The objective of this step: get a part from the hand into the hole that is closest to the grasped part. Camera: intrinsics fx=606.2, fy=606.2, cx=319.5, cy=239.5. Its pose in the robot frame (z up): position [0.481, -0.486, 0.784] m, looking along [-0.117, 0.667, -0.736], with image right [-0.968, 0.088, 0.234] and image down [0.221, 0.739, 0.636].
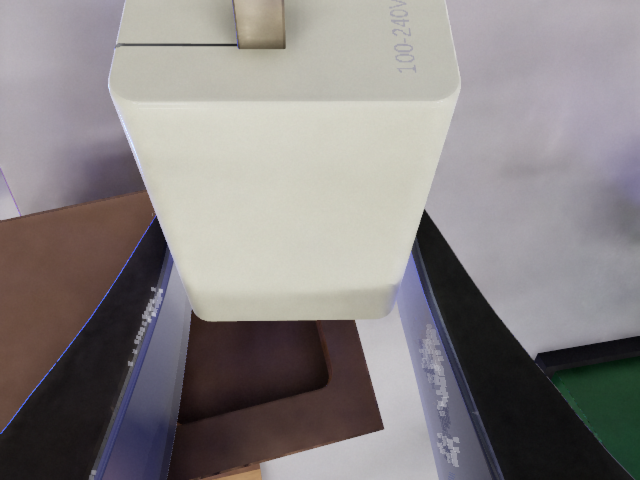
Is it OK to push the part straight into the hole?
No. Tilt the part's rear end 14° toward the bottom of the picture, pivoting on its leading end. Roll it 13° counterclockwise, as seen from its rear end. Move the part 14.1 mm left and 16.5 mm toward the bottom of the picture. Then slide it straight in.
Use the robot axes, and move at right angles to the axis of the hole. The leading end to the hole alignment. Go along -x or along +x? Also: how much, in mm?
17.7 mm +x
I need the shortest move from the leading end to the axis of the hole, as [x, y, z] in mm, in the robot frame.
[17.7, 6.6, 10.6]
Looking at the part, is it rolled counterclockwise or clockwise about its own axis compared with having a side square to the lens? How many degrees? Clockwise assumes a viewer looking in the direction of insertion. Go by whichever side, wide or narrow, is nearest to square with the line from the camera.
1° clockwise
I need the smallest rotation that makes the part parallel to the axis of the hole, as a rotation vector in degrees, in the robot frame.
[-14, 1, 2]
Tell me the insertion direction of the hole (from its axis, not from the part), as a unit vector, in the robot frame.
[0.00, 0.85, -0.53]
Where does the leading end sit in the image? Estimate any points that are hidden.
(293,255)
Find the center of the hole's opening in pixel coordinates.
(237,342)
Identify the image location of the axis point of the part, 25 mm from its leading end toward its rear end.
(291,191)
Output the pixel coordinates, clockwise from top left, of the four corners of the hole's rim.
(139,301), (306,263), (337,384), (162,429)
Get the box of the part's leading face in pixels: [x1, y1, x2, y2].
[190, 196, 396, 322]
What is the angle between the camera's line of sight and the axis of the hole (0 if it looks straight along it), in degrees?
9
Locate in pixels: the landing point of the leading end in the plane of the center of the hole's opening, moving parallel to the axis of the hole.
(292,280)
